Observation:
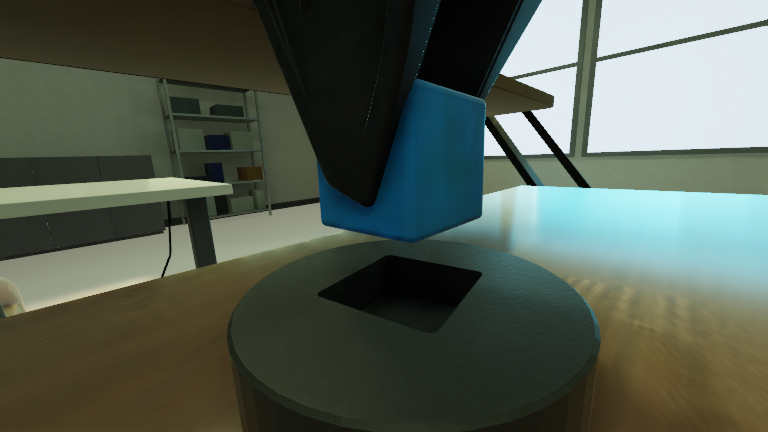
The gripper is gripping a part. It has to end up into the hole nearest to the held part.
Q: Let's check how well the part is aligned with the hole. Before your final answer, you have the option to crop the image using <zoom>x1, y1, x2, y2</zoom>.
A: <zoom>200, 82, 550, 432</zoom>
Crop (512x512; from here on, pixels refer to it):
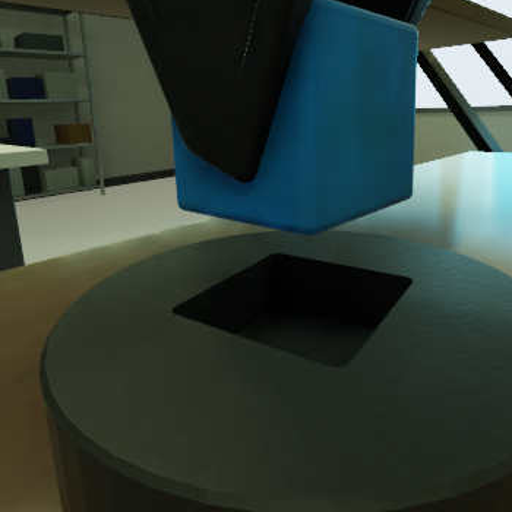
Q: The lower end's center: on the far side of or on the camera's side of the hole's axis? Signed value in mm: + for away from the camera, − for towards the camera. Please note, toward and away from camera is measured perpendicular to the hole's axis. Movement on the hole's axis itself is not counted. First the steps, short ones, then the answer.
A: Lower end at (296, 205), hole at (298, 293)
Gap along the axis ≈ 17.6 mm
Pushed straight in, it lands at (299, 301)
Its miss has a component of 7.6 px towards the camera
Scale that way ≈ 2.43 px/mm
Offset = 7.6 / 2.43 = 3.1 mm
So: -3.1
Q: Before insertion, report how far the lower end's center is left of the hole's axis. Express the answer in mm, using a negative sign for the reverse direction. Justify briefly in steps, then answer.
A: Lower end at (296, 205), hole at (298, 293)
Gap along the axis ≈ 17.6 mm
Pushed straight in, it lands at (299, 301)
Its miss has a component of 0.4 px right
Scale that way ≈ 5.51 px/mm
Offset = 0.4 / 5.51 = 0.1 mm
So: -0.1
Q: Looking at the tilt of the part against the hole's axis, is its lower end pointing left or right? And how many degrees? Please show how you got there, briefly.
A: Lower end at (296, 205)
20 mm back along its center line: (294, 83)
If it were straight, that would be at (293, 83)
The difference has a component of 0.6 px right
At about 6.25 px/mm, that's 0.6 / 6.25 = 0.1 mm
Its upper end leans asin(0.1 / 20) = 0° that way
So: 0°
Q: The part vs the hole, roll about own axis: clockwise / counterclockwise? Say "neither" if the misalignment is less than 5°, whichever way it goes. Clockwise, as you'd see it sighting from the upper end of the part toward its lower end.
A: clockwise
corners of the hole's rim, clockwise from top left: (166, 311), (275, 252), (416, 278), (342, 371)
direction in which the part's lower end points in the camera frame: [0.03, 0.98, 0.19]
